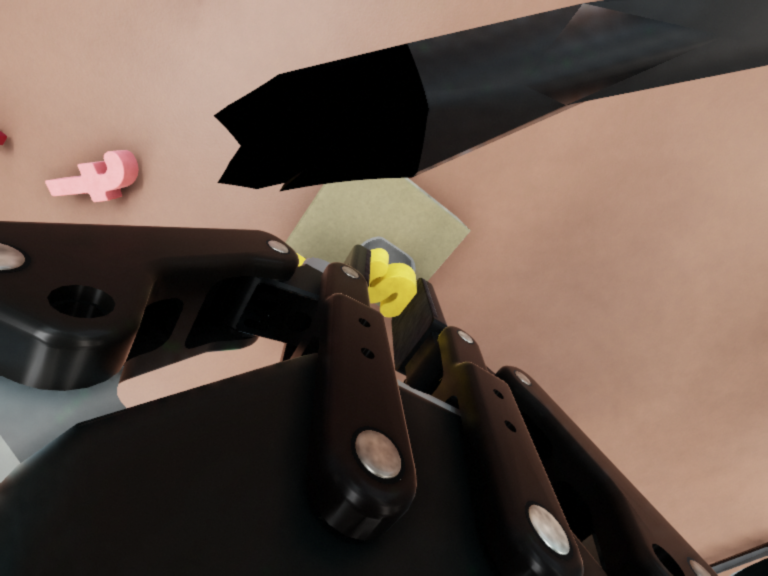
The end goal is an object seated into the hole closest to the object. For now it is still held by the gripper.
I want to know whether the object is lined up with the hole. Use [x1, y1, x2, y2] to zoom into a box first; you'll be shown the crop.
[320, 180, 470, 330]
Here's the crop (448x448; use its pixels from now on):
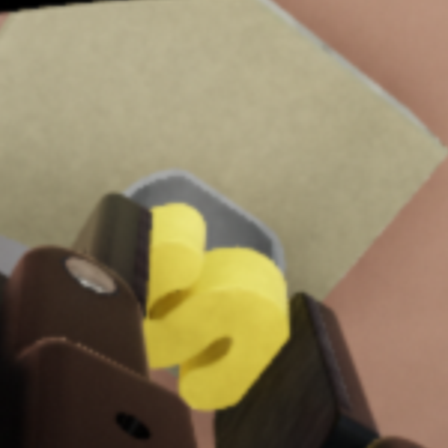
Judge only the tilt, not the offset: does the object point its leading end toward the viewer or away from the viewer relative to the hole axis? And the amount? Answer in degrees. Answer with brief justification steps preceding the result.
Leading end at (193, 287)
10 mm back along its center line: (190, 327)
If it were straight, that would be at (196, 318)
The difference has a component of 8.3 px away from the viewer
At about 7.23 px/mm, that's 8.3 / 7.23 = 1.1 mm
Its rear end leans asin(1.1 / 10) = 6° that way, so its leading end points toward the viewer
Final answer: Toward, 6°
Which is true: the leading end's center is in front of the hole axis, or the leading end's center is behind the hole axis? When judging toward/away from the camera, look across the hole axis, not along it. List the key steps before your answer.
Leading end at (193, 287), hole at (189, 262)
Gap along the axis ≈ 16.2 mm
Pushed straight in, it lands at (188, 245)
Its miss has a component of 16.7 px toward the viewer
Scale that way ≈ 6.3 px/mm
Offset = 16.7 / 6.3 = 2.7 mm
Final answer: In front
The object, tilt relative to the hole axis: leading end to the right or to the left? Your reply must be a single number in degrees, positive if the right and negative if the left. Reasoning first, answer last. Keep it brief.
Leading end at (193, 287)
10 mm back along its center line: (190, 327)
If it were straight, that would be at (196, 318)
The difference has a component of 7.3 px to the left
At about 7.96 px/mm, that's 7.3 / 7.96 = 0.9 mm
Its rear end leans asin(0.9 / 10) = 5° that way, so its leading end points to the right
Final answer: +5
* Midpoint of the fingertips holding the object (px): (185, 309)
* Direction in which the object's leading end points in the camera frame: [0.04, -0.52, 0.85]
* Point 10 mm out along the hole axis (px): (192, 288)
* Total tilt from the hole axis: 8°
